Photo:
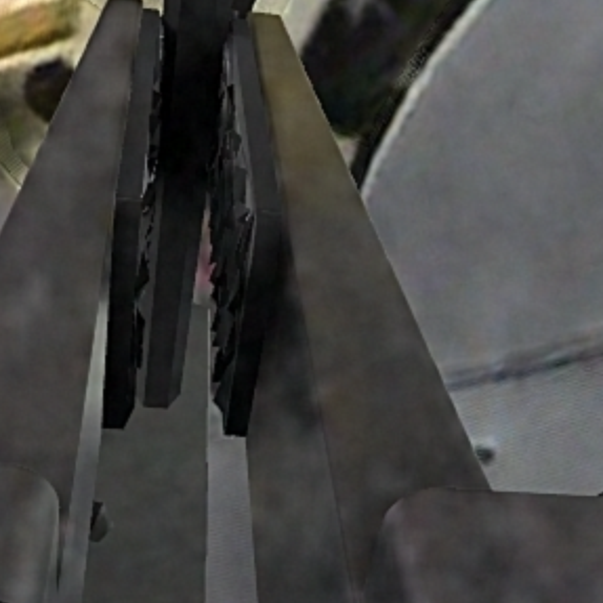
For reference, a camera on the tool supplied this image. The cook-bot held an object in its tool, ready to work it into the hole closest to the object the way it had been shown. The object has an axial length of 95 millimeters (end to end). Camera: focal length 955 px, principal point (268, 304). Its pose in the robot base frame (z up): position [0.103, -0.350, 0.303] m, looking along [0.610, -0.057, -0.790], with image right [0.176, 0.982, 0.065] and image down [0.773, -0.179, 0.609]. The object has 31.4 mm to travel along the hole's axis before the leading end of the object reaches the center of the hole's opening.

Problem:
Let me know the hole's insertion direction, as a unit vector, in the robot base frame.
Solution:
[0.84, -0.55, 0.00]
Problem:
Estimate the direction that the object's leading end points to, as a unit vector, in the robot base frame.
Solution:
[0.94, -0.31, -0.13]
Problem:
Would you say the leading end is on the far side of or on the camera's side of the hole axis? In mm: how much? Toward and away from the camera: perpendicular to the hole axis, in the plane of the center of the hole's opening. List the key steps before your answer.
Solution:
Leading end at (156, 393), hole at (87, 519)
Gap along the axis ≈ 31.4 mm
Pushed straight in, it lands at (100, 512)
Its miss has a component of 11.1 px away from the camera
Scale that way ≈ 4.28 px/mm
Offset = 11.1 / 4.28 = 2.6 mm
Final answer: far side, 2.6 mm
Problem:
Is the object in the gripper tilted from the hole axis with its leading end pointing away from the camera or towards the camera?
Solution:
away
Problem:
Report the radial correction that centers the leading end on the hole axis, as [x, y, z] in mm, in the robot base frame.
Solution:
[-1.2, -1.8, 2.1]
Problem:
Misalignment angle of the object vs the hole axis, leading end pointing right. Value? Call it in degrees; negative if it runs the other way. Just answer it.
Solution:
12
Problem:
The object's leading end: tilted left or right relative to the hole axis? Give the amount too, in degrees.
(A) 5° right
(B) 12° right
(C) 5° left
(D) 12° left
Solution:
B
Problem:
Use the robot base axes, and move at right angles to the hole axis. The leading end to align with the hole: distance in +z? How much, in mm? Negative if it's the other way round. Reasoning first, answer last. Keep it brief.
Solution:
Move right ≈ -1.6 mm, along [0.53, 0.81, 0.26]
Move away from the camera ≈ -2.6 mm, along [0.14, 0.22, -0.97]
z: -1.6 × 0.26 + -2.6 × -0.97 = 2.1 mm
Final answer: 2.1
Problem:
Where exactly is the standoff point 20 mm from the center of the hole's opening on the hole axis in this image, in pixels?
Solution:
(121, 445)
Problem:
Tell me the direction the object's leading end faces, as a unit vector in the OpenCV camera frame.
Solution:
[-0.15, 0.70, 0.69]
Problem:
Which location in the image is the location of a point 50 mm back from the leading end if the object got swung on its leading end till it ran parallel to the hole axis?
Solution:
(275, 138)
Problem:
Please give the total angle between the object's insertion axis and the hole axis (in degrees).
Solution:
17°
